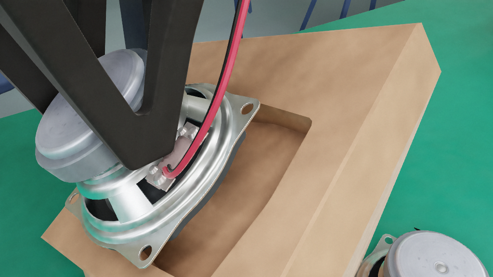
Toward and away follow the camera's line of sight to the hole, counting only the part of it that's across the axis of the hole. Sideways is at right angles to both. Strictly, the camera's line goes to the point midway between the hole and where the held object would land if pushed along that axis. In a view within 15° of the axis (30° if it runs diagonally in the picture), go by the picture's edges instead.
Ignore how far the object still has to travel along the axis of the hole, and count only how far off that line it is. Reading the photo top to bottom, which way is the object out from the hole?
Toward the bottom
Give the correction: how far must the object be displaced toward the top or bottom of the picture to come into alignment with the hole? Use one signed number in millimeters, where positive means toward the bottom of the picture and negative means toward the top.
-6.8 mm
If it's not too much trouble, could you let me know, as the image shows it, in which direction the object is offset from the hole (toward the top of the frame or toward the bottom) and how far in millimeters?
Toward the bottom of the frame, 6.8 mm
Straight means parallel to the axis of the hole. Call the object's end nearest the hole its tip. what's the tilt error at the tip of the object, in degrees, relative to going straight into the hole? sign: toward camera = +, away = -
-3°
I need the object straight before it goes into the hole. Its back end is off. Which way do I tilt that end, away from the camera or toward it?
Away from the camera.
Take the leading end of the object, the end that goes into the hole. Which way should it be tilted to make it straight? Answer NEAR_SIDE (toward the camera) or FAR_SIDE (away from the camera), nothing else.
NEAR_SIDE
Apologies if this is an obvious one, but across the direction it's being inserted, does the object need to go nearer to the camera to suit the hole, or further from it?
nearer
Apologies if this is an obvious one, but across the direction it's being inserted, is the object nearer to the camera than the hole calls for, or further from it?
further
